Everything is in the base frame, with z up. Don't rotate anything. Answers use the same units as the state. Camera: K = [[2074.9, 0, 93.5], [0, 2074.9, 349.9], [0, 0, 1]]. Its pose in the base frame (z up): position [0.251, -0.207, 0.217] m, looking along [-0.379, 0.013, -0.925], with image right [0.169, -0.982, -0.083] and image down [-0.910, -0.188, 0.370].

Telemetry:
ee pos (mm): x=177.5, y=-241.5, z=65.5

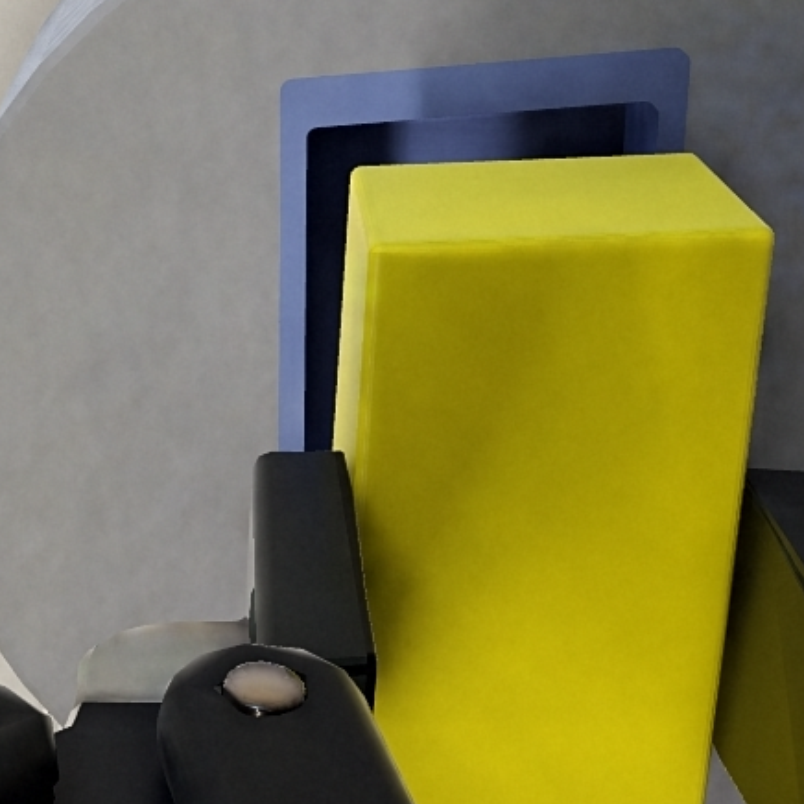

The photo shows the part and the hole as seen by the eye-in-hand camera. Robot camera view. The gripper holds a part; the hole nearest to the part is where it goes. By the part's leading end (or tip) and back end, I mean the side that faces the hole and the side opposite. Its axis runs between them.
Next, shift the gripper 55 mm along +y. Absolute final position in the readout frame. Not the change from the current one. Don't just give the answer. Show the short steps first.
Now at x=177.5, y=-241.5, z=65.5
Move by x=0.0, y=55.0, z=0.0
x: 177.5 + 0.0 = 177.5
y: -241.5 + 55.0 = -186.5
z: 65.5 + 0.0 = 65.5
Final answer: x=177.5, y=-186.5, z=65.5
